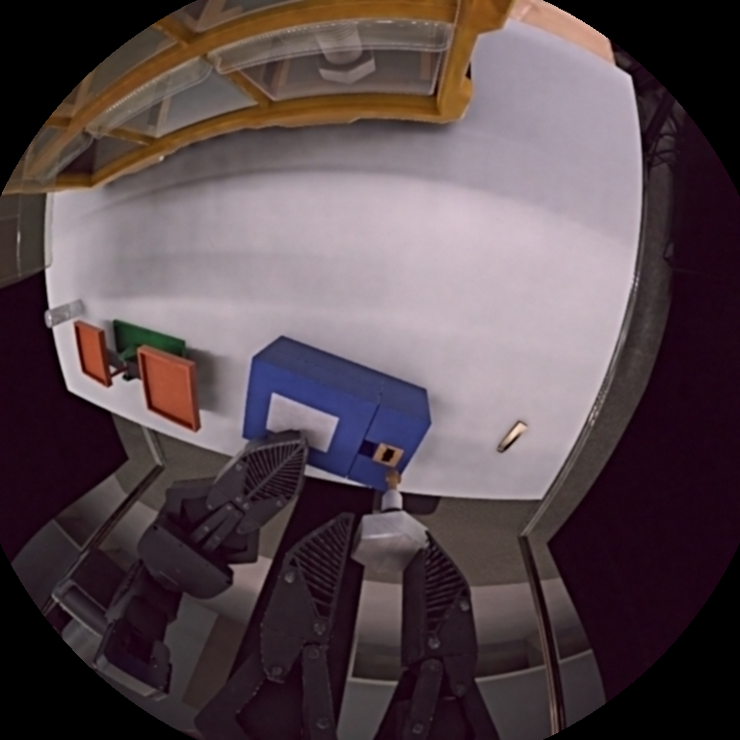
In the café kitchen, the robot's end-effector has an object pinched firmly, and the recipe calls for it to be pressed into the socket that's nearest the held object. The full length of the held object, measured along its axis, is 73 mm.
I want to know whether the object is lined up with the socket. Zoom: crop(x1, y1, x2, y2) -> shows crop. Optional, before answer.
crop(360, 420, 460, 520)
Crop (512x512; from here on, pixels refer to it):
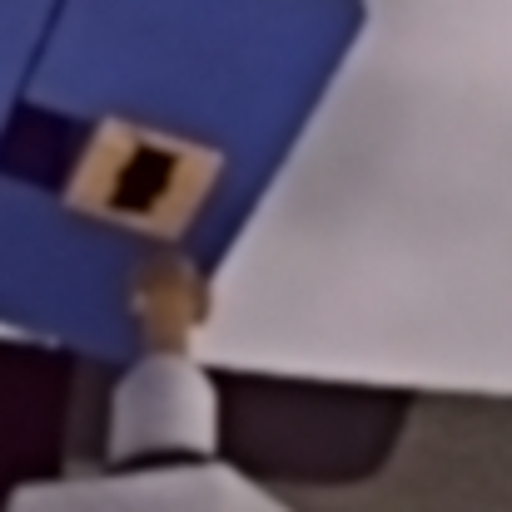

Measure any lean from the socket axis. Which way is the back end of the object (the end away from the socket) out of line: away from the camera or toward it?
Toward it

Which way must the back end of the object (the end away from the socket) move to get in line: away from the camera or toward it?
Away from the camera

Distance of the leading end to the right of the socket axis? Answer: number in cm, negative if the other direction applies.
0.46

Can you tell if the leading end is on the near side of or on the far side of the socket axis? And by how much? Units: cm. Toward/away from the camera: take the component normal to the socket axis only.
far side, 0.35 cm

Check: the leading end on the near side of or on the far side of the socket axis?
far side

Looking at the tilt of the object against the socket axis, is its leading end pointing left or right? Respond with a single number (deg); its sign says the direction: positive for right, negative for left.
-1

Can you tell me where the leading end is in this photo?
(170, 256)

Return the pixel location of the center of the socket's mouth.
(143, 182)

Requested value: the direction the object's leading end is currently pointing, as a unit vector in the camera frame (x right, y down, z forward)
[0.09, -0.32, 0.94]

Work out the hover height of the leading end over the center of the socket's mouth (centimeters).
1.14 cm

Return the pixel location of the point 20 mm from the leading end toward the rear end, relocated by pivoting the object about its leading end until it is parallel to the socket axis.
(162, 361)

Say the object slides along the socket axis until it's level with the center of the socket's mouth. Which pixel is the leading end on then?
(173, 202)
